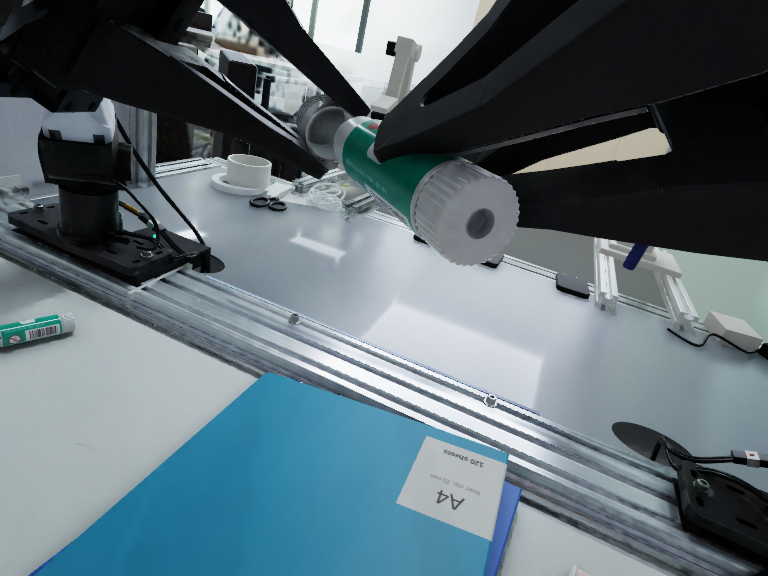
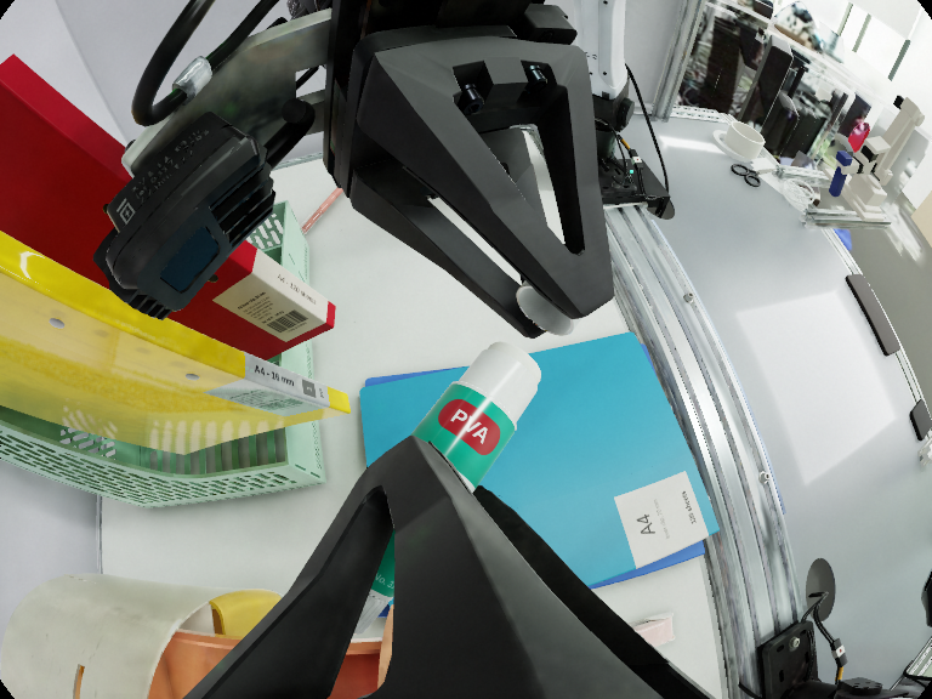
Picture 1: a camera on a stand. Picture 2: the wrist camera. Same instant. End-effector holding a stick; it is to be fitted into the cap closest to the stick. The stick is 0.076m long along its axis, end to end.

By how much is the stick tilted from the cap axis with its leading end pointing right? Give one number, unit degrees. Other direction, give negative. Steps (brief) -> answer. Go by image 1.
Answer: Leading end at [356, 142]
50 mm back along its center line: [423, 186]
If it were straight, that would be at [408, 200]
The difference has a component of 15.1 px right
At about 3.97 px/mm, that's 15.1 / 3.97 = 3.8 mm
Its back end leans asin(3.8 / 50) = 4° that way, so its leading end points left
Answer: -4
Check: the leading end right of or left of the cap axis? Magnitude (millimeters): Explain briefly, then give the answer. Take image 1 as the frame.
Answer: Leading end at [356, 142], cap at [332, 134]
Gap along the axis ≈ 18.8 mm
Pushed straight in, it lands at [342, 127]
Its miss has a component of 10.2 px right
Scale that way ≈ 2.8 px/mm
Offset = 10.2 / 2.8 = 3.6 mm
Answer: Right, 3.6 mm
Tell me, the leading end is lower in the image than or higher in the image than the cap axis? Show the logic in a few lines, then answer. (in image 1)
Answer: Leading end at [356, 142], cap at [332, 134]
Gap along the axis ≈ 18.8 mm
Pushed straight in, it lands at [342, 127]
Its miss has a component of 6.2 px up in the image
Scale that way ≈ 2.89 px/mm
Offset = 6.2 / 2.89 = 2.1 mm
Answer: Higher
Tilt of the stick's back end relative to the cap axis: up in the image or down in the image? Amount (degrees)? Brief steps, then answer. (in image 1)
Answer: Leading end at [356, 142]
50 mm back along its center line: [423, 186]
If it were straight, that would be at [408, 200]
The difference has a component of 11.7 px up in the image
At about 3.97 px/mm, that's 11.7 / 3.97 = 2.9 mm
Its back end leans asin(2.9 / 50) = 3° that way, so its leading end points down in the image
Answer: Up, 3°
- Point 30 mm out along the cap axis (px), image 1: [354, 161]
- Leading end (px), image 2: [516, 361]
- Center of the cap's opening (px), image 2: [544, 311]
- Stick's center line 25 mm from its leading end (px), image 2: [459, 438]
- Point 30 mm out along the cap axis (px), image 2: [480, 391]
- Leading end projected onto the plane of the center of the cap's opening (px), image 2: [554, 311]
